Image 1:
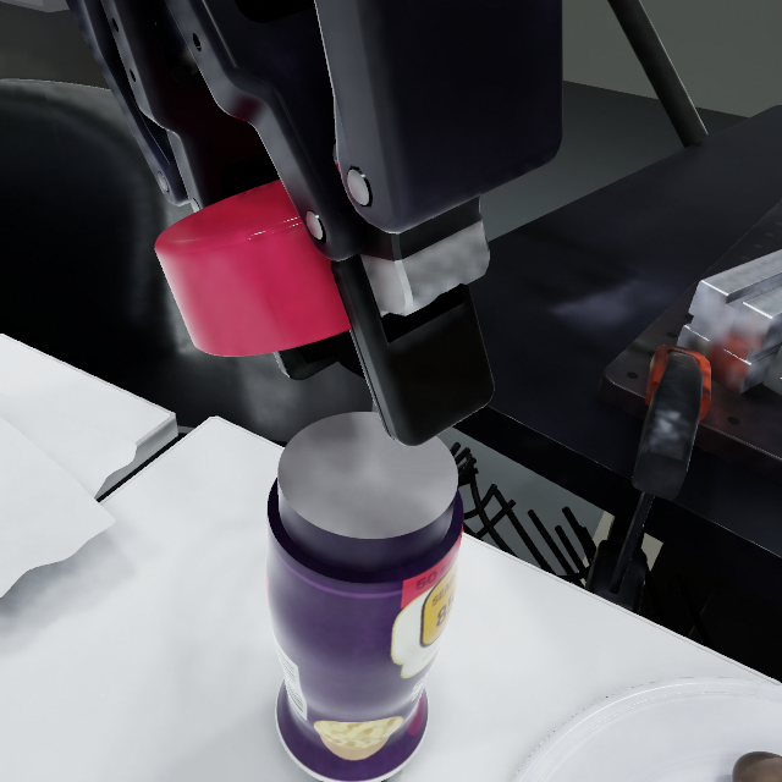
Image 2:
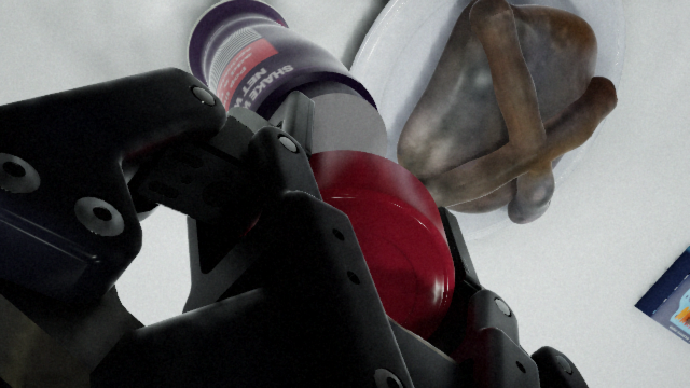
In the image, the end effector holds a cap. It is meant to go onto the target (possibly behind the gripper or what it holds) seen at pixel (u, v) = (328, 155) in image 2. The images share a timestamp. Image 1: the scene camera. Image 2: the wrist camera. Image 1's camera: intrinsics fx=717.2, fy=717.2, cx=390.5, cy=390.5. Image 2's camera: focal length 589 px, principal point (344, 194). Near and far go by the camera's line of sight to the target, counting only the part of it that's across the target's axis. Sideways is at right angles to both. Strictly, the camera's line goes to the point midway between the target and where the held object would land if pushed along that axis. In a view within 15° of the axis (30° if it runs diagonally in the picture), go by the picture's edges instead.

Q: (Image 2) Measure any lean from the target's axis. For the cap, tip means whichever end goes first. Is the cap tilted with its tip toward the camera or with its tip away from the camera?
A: It's tilted 16° with its tip away from the camera.
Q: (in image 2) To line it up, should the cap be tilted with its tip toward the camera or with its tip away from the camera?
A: Tilt it 16° with its tip toward the camera.
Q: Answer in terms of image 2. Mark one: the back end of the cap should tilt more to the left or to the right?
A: right
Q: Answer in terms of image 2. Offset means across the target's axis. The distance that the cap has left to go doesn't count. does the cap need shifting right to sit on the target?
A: yes
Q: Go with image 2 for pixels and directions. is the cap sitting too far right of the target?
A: no
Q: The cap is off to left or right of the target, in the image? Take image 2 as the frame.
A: Left
